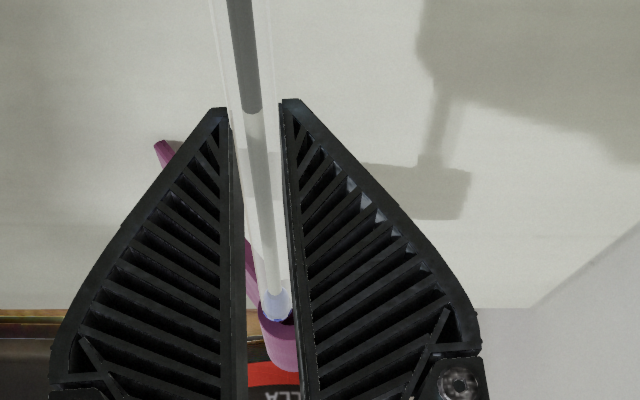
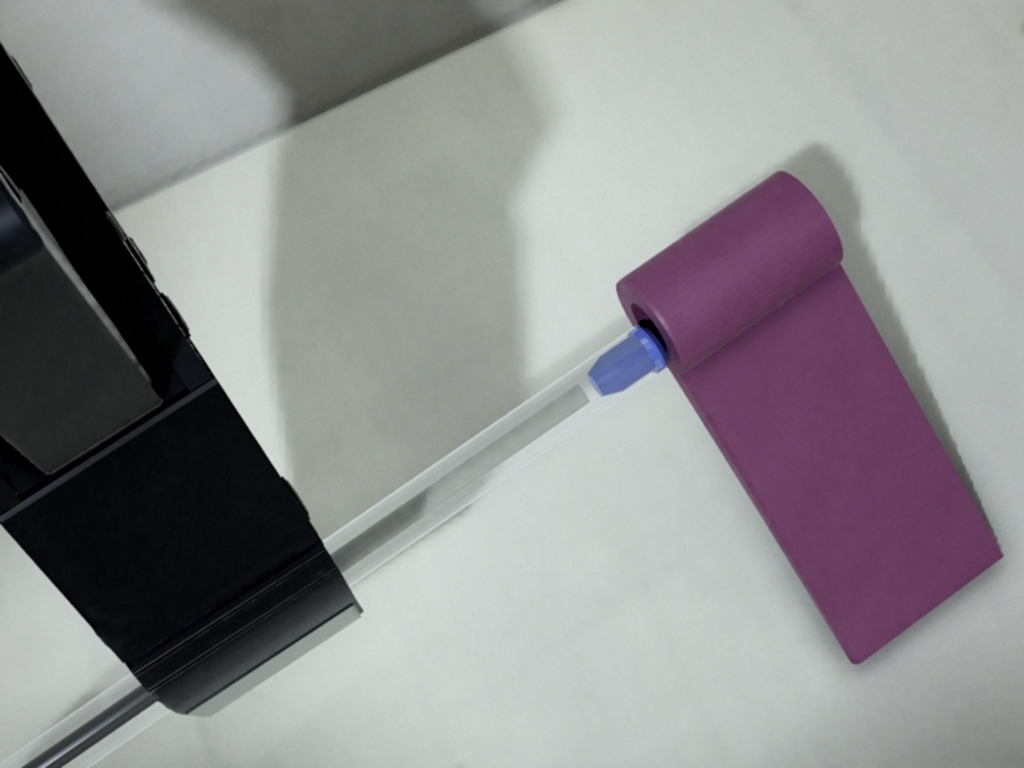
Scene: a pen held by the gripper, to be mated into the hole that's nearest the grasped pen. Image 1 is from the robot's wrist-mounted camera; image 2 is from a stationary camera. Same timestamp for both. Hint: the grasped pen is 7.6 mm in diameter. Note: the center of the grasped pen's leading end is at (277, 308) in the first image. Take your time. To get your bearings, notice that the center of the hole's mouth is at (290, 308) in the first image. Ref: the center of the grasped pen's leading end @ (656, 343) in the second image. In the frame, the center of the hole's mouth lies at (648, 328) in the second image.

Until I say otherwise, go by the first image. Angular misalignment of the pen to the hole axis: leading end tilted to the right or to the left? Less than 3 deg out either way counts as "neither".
neither
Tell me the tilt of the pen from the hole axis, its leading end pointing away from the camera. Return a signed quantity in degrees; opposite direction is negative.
-1
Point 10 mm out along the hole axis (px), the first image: (288, 294)
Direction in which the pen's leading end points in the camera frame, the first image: [0.00, 0.48, 0.88]
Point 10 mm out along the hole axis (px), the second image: (593, 366)
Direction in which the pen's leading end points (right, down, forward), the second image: [0.82, -0.56, 0.12]
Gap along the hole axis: 0.9 mm
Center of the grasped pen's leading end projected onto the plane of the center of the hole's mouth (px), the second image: (660, 339)
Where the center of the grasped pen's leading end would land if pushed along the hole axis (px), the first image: (277, 309)
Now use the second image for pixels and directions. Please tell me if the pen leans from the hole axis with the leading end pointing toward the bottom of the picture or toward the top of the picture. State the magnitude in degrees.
0 deg
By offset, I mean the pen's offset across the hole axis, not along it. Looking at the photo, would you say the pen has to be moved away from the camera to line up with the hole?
Yes
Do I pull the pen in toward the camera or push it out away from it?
Push it out away from the camera, 2.0 mm.
